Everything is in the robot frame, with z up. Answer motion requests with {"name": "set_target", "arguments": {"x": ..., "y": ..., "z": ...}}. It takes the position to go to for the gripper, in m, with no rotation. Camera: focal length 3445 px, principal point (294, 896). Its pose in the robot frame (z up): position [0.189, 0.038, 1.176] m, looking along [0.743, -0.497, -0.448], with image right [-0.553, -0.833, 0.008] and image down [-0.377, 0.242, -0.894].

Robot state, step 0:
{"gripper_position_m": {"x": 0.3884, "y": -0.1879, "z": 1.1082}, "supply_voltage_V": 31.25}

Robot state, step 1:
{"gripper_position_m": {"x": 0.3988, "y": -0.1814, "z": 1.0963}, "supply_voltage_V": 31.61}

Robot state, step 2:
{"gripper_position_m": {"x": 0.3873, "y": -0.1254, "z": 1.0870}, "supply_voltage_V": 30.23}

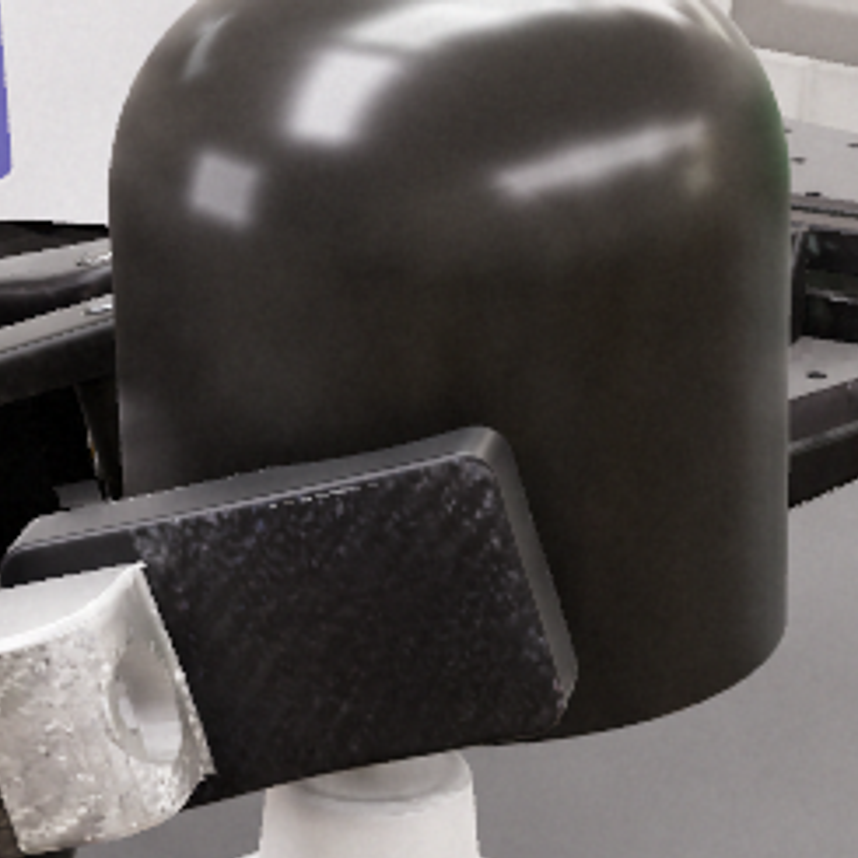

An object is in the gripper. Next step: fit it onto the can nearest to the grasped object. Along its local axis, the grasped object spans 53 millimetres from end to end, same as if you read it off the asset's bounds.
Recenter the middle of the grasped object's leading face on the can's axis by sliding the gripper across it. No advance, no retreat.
{"name": "set_target", "arguments": {"x": 0.3893, "y": -0.1185, "z": 1.0870}}
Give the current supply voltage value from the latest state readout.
30.23 V
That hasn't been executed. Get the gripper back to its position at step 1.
{"name": "set_target", "arguments": {"x": 0.3988, "y": -0.1814, "z": 1.0963}}
